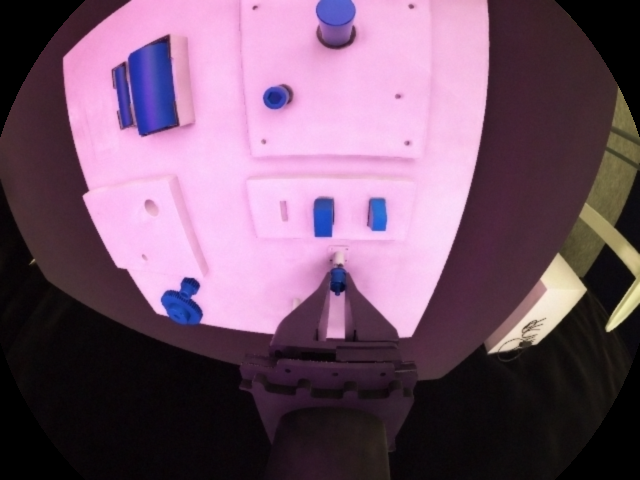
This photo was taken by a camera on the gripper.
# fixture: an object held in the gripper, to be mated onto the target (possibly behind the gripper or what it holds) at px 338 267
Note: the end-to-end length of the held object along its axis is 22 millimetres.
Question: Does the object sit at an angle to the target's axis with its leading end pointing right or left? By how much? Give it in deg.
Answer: 1° right
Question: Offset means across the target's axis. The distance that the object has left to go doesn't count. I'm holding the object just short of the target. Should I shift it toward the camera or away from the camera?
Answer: I should shift it toward the camera.
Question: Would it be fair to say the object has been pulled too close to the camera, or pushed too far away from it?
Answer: pushed
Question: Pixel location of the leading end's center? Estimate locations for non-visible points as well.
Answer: (338, 273)
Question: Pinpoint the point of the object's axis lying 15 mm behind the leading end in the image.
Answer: (337, 287)
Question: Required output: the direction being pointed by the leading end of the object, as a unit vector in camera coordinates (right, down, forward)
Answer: [0.08, -0.59, 0.80]
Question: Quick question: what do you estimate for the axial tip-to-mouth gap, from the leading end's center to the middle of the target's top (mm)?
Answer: 3.1
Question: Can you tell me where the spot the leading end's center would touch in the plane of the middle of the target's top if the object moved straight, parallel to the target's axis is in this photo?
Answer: (338, 270)
